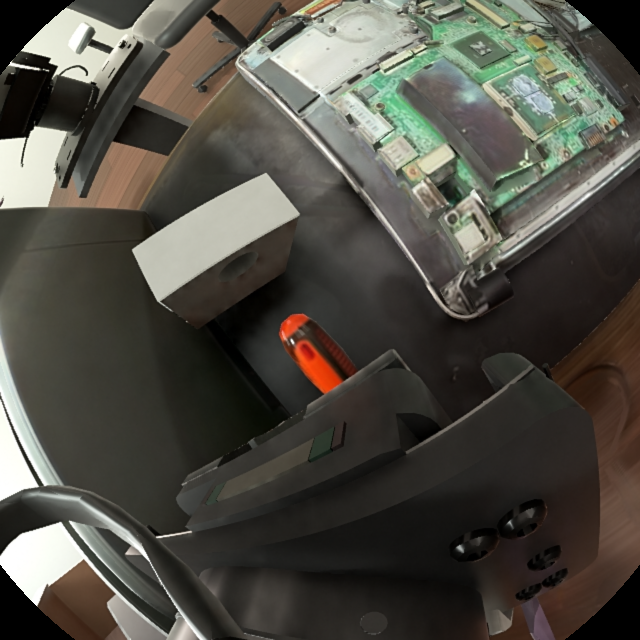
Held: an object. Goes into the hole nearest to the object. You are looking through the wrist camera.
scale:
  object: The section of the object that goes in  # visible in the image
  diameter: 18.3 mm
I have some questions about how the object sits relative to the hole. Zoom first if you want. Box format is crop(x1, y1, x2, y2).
crop(180, 200, 410, 430)
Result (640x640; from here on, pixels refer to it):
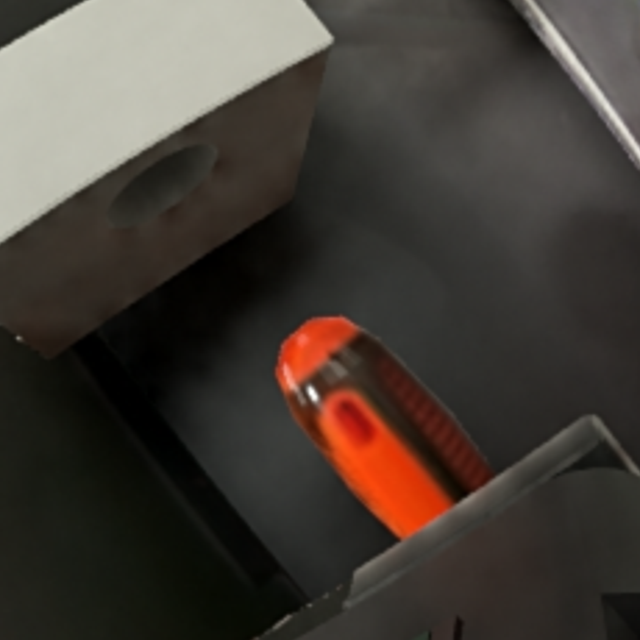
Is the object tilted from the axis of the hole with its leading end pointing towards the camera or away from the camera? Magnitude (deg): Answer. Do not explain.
towards, 6°
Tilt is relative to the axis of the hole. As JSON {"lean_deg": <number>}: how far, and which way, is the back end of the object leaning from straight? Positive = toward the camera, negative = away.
{"lean_deg": -6}
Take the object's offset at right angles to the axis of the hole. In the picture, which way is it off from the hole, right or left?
right
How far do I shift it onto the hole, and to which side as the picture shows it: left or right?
4 mm to the left
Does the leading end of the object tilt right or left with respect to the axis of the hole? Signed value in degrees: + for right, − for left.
-5
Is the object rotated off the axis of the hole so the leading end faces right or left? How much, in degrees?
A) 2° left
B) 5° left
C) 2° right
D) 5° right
B
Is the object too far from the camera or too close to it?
Too far from the camera, by 4 mm.
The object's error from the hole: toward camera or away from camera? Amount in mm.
Away from camera, 4 mm.
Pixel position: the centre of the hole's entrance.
(162,187)
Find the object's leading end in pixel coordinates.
(296,331)
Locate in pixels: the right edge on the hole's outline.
(217,149)
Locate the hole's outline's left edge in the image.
(108,226)
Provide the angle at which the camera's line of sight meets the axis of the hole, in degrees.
70°
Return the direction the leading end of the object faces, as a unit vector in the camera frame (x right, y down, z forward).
[-0.65, -0.76, -0.09]
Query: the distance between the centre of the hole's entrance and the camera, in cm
11.9 cm
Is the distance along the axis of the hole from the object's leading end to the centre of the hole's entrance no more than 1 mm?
no
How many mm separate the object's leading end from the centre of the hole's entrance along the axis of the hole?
29 mm
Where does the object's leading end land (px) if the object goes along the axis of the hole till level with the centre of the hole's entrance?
(189,179)
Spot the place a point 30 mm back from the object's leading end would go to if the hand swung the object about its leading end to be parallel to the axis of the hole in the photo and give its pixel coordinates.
(413,492)
